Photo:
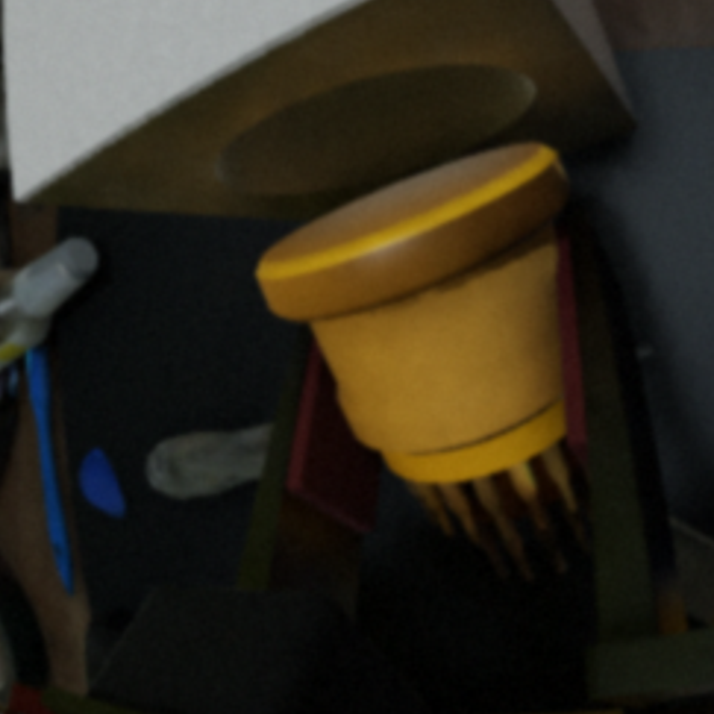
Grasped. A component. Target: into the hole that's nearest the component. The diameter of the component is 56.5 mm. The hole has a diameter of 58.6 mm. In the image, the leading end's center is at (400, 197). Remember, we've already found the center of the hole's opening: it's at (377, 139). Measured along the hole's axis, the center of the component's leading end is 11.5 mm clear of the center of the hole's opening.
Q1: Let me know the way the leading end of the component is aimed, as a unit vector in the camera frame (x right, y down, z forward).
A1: [-0.36, -0.91, -0.20]

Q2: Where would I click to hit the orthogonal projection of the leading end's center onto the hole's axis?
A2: (393, 200)

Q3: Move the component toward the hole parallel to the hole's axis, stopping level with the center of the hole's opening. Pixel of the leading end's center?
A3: (383, 136)

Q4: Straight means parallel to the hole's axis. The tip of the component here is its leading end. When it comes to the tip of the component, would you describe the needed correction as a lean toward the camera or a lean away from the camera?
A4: Away

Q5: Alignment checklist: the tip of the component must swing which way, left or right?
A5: right
